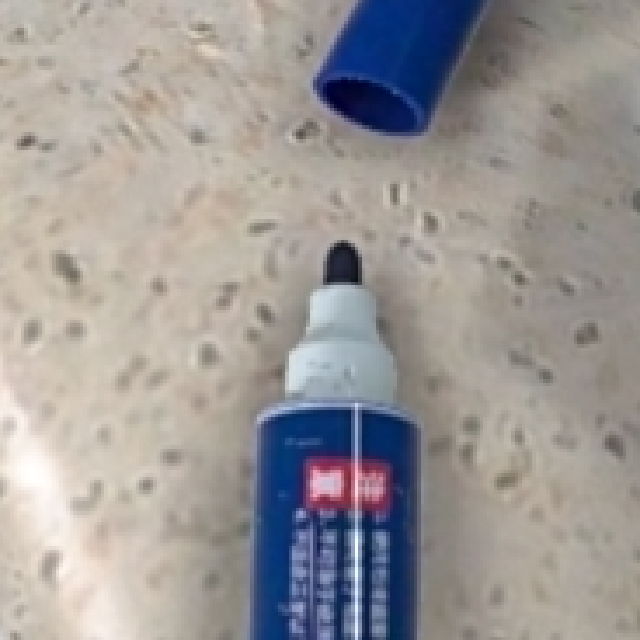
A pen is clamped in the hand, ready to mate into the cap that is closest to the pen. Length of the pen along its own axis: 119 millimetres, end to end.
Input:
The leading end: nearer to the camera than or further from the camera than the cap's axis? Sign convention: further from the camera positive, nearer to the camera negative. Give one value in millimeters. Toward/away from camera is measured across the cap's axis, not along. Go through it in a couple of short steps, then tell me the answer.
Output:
Leading end at (343, 242), cap at (370, 105)
Gap along the axis ≈ 19.6 mm
Pushed straight in, it lands at (403, 116)
Its miss has a component of 3.1 px nearer to the camera
Scale that way ≈ 3.41 px/mm
Offset = 3.1 / 3.41 = 0.9 mm
Final answer: -0.9

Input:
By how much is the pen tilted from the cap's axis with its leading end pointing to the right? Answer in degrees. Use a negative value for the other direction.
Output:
-19

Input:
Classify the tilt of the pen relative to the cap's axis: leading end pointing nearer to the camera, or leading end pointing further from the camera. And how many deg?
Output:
15° further

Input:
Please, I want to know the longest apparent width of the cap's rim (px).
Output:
101

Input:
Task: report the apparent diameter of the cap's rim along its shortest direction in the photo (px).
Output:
42

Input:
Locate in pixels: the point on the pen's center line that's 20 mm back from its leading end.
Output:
(340, 392)

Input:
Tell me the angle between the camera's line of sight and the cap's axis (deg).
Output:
63

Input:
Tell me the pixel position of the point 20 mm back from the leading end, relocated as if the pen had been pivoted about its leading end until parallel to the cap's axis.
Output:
(279, 387)

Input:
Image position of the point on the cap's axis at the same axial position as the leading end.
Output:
(309, 230)
